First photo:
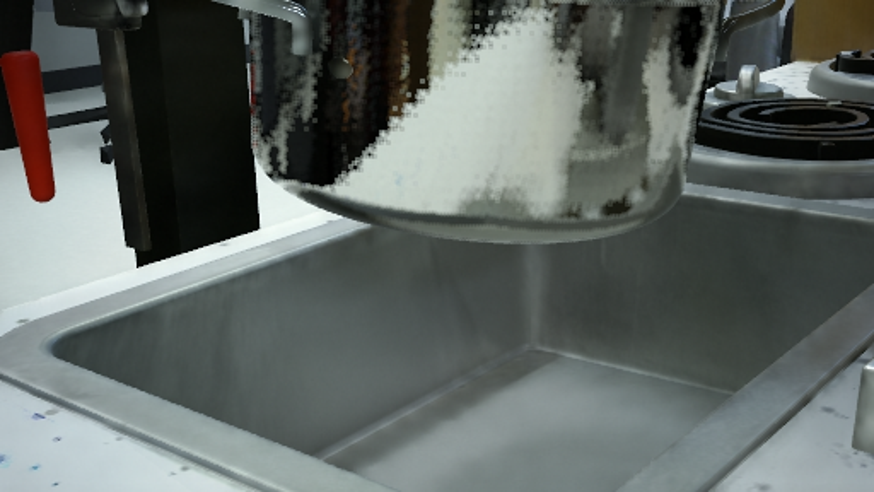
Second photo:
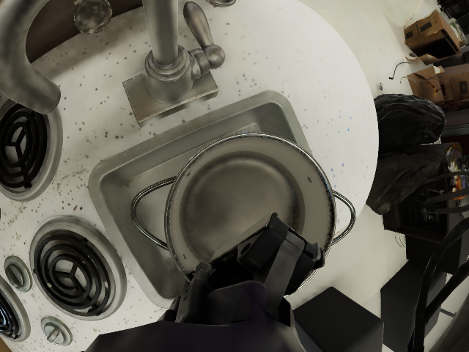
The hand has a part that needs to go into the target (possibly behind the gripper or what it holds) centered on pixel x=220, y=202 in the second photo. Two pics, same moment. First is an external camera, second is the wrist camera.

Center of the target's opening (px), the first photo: (532, 280)
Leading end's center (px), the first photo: (464, 186)
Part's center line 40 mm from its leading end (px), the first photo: (479, 43)
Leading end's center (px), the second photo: (242, 214)
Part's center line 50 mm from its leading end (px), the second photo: (254, 221)
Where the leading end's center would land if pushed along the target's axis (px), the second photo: (235, 209)
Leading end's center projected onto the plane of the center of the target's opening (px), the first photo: (467, 282)
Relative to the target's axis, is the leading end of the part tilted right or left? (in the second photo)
Right
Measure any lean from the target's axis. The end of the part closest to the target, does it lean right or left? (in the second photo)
It leans right.
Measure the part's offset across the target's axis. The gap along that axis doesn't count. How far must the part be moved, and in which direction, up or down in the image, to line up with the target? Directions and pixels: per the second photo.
8.8 mm up
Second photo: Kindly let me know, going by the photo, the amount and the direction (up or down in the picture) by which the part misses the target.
Down, 8.8 mm
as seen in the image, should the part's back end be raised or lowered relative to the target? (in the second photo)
it should be lowered.
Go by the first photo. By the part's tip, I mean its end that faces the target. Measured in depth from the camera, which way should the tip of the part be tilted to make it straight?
Toward the camera
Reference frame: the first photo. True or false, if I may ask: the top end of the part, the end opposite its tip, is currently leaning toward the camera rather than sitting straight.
True
